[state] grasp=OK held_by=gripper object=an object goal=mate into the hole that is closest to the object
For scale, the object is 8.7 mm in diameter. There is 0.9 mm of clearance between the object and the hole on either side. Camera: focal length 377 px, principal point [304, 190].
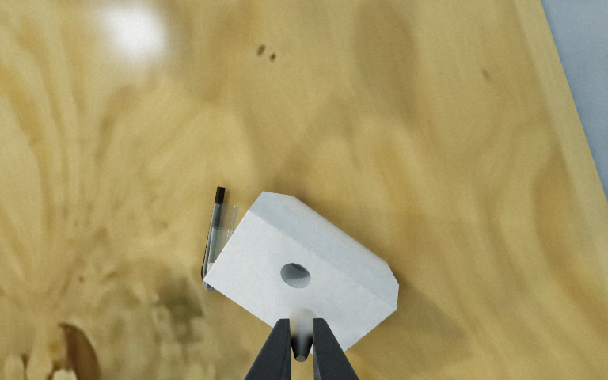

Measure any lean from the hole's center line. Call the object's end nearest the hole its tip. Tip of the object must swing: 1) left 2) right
2

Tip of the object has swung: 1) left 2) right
1

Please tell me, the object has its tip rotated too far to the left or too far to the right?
Too far to the left.

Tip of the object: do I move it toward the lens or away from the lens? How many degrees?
Toward the lens, 8°

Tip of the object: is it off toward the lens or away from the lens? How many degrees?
Away from the lens, 8°

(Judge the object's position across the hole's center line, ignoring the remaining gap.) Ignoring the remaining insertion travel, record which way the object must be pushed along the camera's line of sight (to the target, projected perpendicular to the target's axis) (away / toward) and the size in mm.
Toward, 2.4 mm

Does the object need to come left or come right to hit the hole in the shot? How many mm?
Left, 7.3 mm

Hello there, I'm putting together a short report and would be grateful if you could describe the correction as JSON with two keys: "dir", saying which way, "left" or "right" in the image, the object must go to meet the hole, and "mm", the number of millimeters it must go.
{"dir": "left", "mm": 7.3}

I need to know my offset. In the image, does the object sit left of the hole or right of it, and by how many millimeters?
Right of it, 7.3 mm
